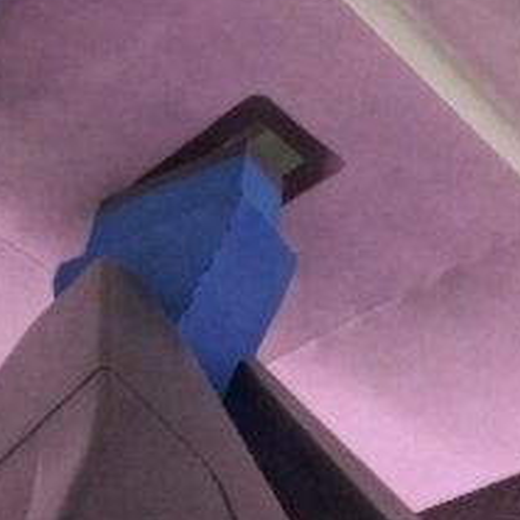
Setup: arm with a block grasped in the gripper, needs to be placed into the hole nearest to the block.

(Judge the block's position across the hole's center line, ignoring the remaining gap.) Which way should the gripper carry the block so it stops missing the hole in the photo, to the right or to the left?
It should carry it to the right.
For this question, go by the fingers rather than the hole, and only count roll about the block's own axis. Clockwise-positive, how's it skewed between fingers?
+13°
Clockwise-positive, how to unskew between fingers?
-13°
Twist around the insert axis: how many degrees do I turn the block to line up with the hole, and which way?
12°, counterclockwise
